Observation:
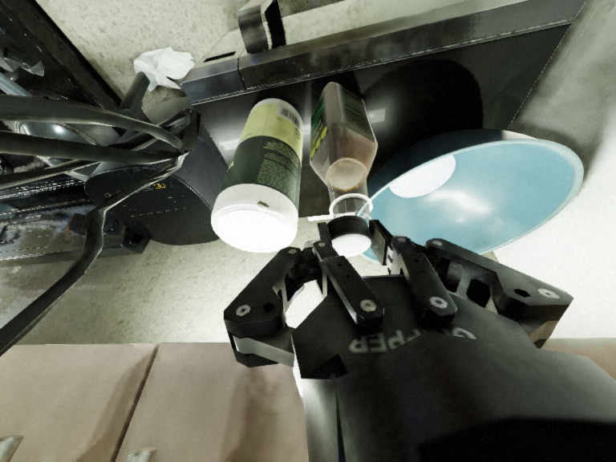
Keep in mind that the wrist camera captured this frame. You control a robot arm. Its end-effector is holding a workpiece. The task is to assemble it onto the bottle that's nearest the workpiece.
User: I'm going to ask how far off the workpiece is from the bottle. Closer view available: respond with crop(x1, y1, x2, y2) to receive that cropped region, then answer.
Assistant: crop(310, 150, 410, 250)
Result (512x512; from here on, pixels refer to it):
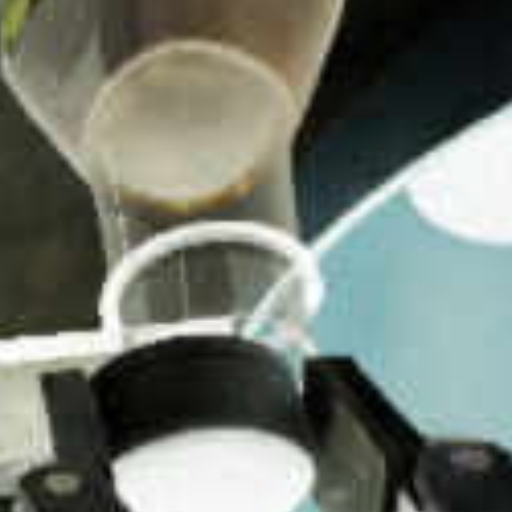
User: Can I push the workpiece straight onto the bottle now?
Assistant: No. Tilt the workpiece's back end 4.3° left, pivoting on its leading end. Move the workpiece 7 mm right. Then slide it straight on.
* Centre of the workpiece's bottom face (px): (182, 405)
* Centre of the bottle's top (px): (218, 375)
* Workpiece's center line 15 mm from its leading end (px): (197, 477)
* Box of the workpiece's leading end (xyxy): [70, 330, 295, 468]
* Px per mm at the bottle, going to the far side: 3.5
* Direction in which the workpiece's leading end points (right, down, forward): [-0.05, -0.79, 0.61]
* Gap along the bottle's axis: 5 mm
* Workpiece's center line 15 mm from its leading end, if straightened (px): (190, 480)
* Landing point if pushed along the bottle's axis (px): (179, 382)
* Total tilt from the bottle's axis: 4.5°
